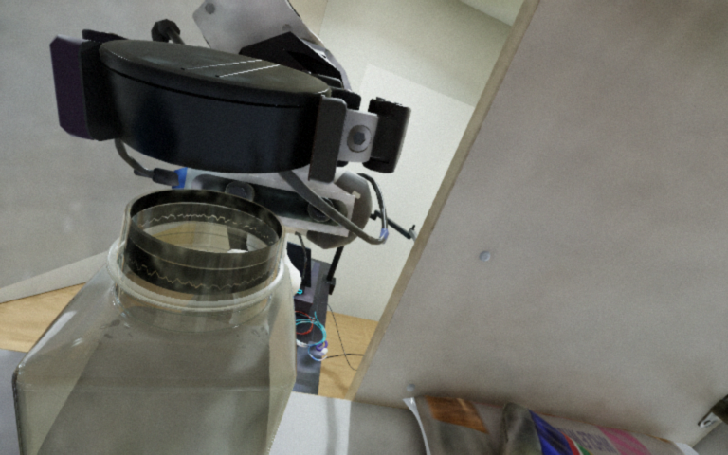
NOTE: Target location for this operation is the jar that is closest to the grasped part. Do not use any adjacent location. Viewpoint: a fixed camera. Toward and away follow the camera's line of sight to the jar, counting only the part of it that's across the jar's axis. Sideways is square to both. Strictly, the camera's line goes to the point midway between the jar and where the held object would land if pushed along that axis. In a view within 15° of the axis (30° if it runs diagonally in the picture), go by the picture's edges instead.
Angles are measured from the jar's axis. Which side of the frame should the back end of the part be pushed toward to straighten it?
Right

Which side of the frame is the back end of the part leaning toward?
Left

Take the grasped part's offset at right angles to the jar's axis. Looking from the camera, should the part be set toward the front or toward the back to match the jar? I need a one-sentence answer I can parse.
It should be set toward the back.

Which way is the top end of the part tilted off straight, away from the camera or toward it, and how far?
Toward the camera, 6.8 degrees

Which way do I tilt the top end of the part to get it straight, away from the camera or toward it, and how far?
Away from the camera, 6.8 degrees
